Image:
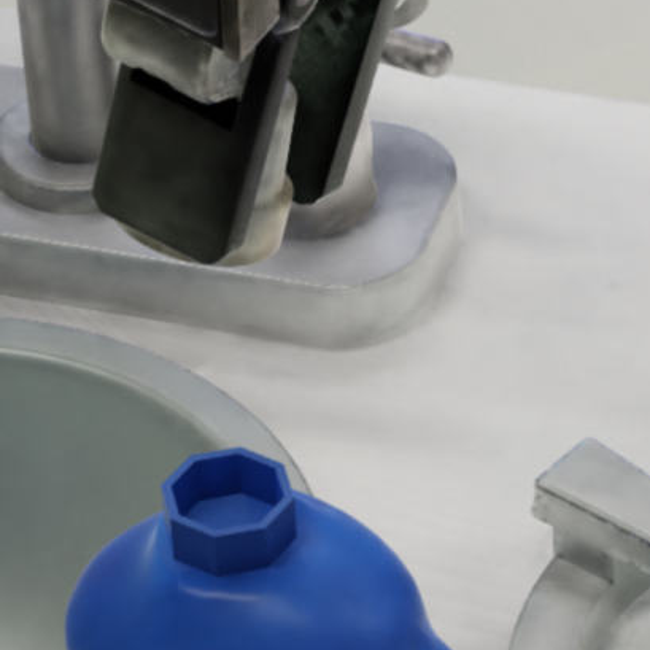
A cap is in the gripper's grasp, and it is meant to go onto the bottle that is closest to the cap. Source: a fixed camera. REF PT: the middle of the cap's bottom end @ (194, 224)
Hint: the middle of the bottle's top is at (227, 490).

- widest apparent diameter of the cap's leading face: 176 px
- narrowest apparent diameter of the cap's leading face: 78 px
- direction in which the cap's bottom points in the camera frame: [-0.28, 0.82, 0.50]
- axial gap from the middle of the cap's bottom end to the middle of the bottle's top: 40 mm
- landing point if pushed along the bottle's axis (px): (213, 433)

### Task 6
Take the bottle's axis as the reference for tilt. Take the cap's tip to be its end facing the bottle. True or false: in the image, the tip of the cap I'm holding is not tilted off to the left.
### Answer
False

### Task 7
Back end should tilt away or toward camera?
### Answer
toward

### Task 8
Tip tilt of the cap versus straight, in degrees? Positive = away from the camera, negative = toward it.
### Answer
-10°

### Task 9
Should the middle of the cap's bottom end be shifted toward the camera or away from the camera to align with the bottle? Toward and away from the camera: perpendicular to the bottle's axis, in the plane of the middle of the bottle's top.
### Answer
toward

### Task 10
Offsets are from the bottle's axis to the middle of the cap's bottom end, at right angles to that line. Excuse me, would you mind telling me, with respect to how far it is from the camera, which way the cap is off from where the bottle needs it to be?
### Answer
Too far from the camera
